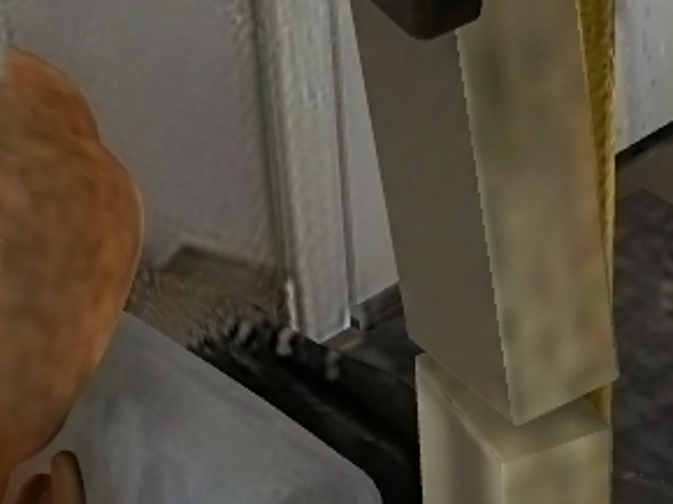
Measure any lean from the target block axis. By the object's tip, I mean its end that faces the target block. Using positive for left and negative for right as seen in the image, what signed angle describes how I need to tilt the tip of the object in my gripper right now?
5°
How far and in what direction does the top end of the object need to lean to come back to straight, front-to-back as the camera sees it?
2° toward the camera
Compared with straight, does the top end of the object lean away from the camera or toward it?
away
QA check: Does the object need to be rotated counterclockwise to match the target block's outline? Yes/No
No
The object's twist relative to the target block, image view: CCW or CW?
CCW
